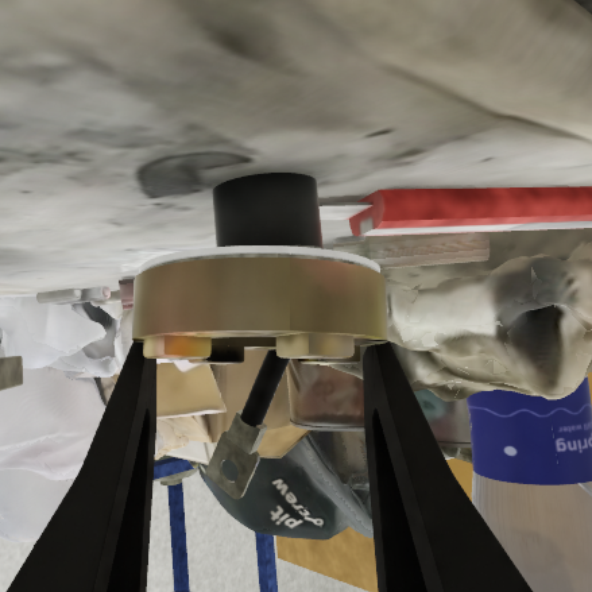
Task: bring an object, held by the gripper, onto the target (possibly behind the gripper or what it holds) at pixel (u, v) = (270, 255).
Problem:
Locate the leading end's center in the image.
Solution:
(258, 274)
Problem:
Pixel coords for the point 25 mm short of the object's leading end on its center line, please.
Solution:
(258, 389)
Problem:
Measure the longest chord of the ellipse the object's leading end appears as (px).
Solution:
241
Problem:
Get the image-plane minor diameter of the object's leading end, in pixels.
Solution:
47
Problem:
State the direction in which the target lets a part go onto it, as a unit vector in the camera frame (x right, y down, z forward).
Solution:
[-0.08, -0.99, 0.11]
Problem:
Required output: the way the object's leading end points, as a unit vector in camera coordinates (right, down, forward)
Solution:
[0.01, -0.98, 0.19]
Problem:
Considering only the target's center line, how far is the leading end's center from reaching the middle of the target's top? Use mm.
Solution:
6.0 mm
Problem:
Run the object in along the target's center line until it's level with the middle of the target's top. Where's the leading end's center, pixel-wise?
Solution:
(256, 247)
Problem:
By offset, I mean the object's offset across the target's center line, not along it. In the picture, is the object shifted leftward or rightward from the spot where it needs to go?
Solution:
It's shifted leftward.
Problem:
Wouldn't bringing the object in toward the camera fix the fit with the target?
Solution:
No
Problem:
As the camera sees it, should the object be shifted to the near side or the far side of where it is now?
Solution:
the far side
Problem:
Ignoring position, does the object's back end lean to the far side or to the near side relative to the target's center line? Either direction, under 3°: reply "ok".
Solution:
near side
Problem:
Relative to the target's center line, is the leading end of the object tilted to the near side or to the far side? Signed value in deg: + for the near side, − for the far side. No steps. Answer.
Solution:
-4.8
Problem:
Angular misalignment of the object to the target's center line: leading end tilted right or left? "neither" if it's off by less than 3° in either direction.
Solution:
right
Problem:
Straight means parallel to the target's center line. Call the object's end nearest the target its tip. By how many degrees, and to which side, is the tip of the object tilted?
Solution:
4.6° to the right
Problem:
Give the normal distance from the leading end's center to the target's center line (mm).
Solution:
13.9
